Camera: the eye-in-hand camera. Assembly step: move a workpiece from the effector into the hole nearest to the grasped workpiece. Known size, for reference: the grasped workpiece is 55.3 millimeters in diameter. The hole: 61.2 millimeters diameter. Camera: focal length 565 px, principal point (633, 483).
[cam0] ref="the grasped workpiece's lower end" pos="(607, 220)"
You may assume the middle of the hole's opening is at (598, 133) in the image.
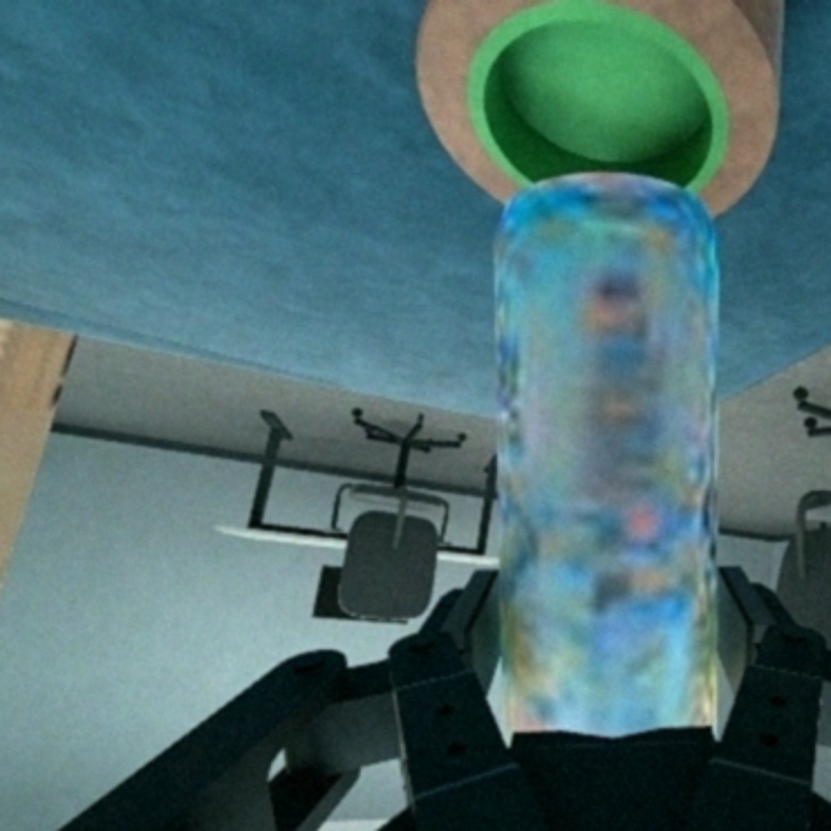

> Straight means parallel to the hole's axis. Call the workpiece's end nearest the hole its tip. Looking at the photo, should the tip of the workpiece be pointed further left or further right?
It should be pointed further right.
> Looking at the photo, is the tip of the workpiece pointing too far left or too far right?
It's pointing too far left.
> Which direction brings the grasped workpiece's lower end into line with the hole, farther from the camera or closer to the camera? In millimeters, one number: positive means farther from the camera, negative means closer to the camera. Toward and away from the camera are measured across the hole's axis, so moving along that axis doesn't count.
6
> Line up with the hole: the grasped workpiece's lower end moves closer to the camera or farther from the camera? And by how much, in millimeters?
6 mm farther
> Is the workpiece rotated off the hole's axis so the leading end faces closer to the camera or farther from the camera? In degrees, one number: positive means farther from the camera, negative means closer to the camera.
-14
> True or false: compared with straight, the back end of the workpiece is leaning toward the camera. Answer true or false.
false
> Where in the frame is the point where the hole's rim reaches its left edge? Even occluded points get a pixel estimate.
(484, 110)
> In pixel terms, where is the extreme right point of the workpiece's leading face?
(707, 225)
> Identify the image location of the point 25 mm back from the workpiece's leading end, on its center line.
(607, 322)
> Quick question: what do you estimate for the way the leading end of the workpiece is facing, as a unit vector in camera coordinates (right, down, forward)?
[0.00, -1.00, -0.05]
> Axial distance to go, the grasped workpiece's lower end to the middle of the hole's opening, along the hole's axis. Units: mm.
31 mm
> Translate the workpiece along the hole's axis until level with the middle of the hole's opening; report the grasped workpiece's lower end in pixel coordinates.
(619, 117)
